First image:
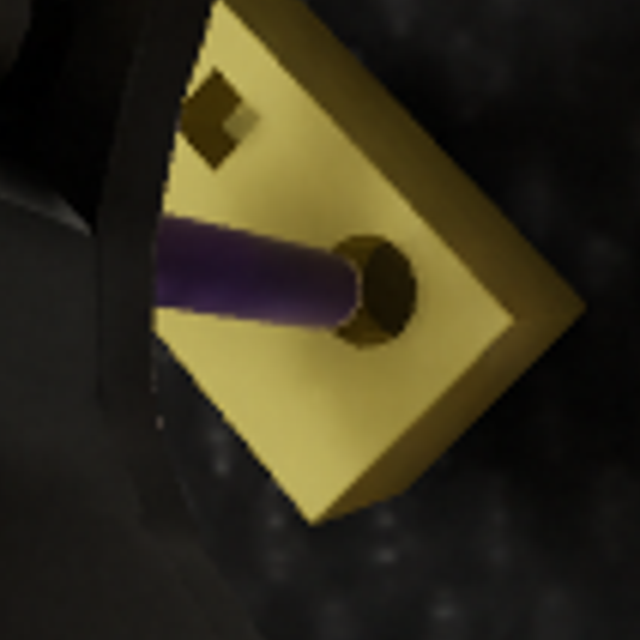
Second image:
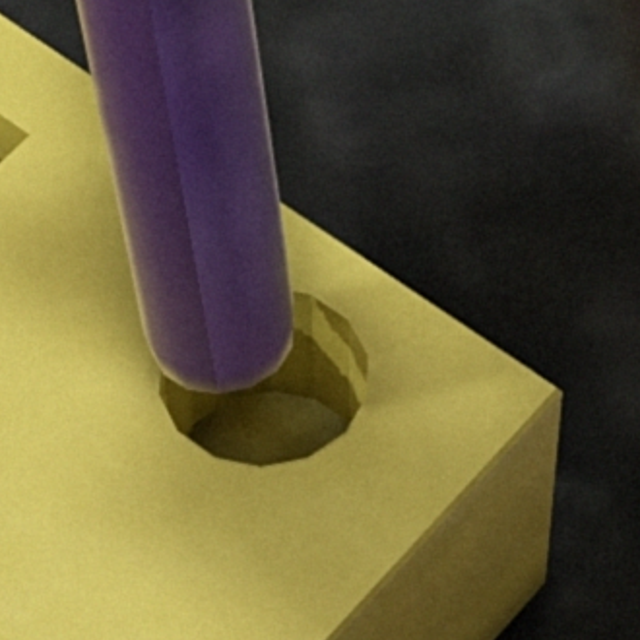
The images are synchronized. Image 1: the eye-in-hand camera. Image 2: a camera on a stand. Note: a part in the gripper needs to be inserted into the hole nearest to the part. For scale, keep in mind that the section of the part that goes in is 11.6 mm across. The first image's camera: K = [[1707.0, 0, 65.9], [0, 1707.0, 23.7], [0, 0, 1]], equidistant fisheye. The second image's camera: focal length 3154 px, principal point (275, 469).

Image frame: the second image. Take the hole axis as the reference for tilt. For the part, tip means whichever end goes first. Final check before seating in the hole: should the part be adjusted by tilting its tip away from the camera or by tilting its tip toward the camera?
It should be adjusted by tilting its tip 7° away from the camera.
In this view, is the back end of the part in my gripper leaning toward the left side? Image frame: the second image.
Yes
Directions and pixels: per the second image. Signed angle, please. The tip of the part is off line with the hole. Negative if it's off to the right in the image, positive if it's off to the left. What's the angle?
-3°
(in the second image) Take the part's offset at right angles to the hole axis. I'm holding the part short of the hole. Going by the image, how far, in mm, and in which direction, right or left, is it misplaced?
2.9 mm, left
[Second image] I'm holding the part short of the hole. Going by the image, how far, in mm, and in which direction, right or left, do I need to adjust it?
2.9 mm, right
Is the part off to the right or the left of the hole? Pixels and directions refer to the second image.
It's off to the left.
